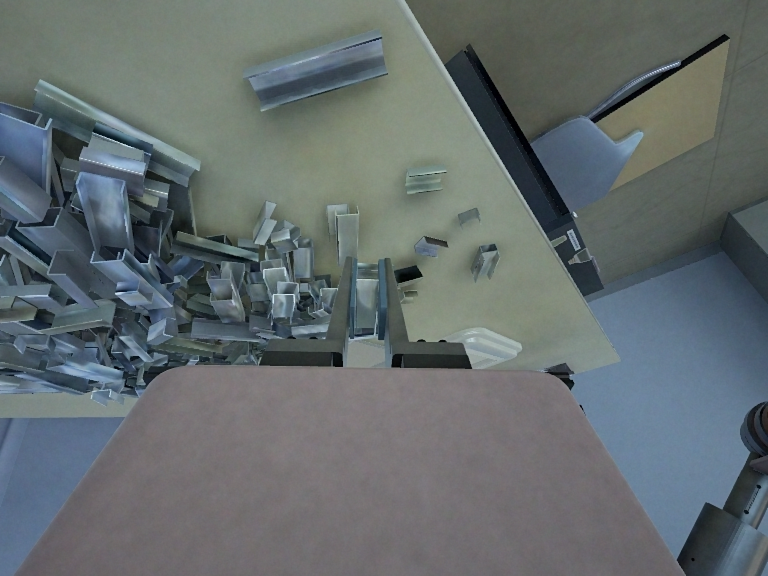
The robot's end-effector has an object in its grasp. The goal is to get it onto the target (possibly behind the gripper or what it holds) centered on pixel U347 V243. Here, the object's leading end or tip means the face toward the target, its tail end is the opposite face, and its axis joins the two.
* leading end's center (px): (366, 305)
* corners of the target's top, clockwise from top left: (335, 215), (359, 214), (357, 265), (338, 267)
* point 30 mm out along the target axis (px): (354, 286)
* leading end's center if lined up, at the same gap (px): (355, 293)
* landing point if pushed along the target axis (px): (358, 258)

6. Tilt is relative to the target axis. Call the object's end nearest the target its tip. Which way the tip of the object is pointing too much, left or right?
It points too much to the right.

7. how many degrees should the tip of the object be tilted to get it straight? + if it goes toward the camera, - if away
+8°

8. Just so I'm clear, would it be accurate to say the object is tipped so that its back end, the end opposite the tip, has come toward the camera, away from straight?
Yes

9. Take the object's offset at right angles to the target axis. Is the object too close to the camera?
No.

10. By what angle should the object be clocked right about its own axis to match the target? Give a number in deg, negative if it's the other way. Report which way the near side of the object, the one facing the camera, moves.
1

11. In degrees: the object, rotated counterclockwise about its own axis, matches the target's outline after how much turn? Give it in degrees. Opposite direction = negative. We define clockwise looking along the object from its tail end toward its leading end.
-1

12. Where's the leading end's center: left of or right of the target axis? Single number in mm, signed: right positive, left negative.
5

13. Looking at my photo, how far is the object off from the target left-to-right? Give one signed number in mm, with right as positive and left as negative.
+5 mm
